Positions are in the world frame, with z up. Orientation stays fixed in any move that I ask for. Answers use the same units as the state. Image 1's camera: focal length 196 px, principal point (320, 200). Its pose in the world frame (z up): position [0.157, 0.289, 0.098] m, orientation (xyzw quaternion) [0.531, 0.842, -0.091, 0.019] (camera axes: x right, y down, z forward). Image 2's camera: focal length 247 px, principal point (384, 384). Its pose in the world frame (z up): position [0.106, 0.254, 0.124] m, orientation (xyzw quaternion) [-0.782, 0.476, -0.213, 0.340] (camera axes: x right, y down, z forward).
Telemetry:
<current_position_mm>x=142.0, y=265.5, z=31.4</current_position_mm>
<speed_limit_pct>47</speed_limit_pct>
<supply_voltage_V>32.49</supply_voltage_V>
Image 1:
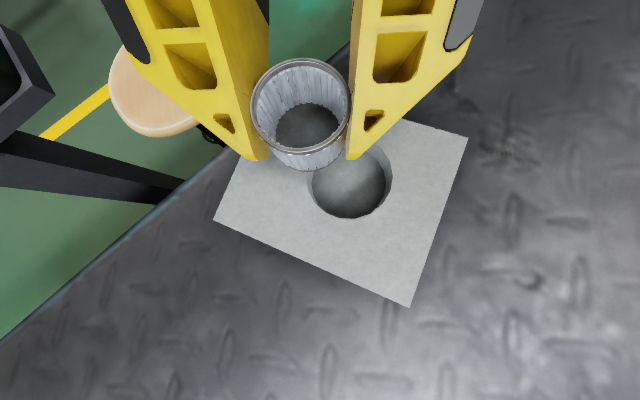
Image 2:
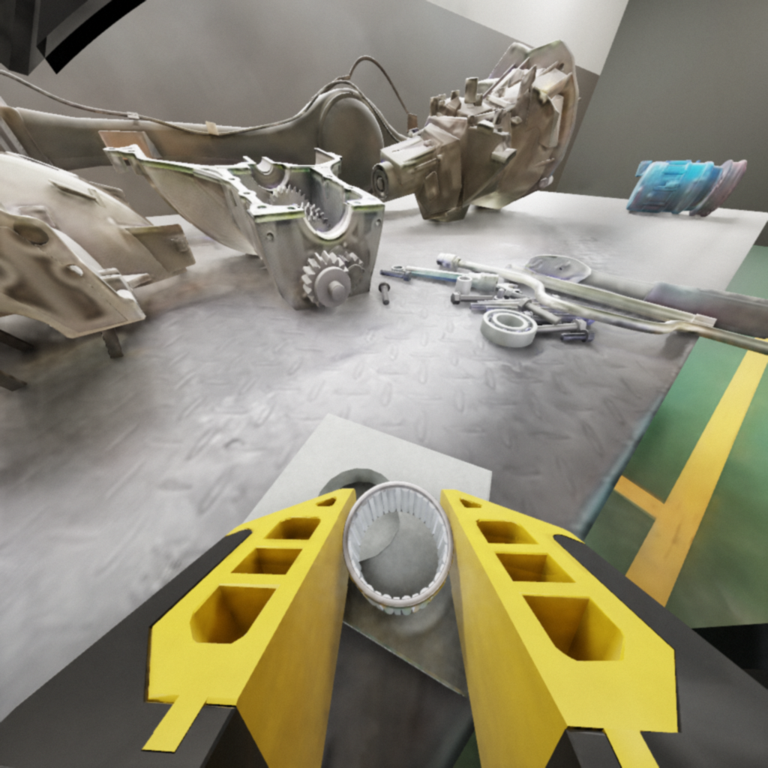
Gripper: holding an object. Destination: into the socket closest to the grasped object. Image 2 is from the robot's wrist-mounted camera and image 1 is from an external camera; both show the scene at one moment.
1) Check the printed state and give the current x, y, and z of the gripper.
x=142.0, y=265.5, z=31.4
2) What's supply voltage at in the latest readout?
32.49 V
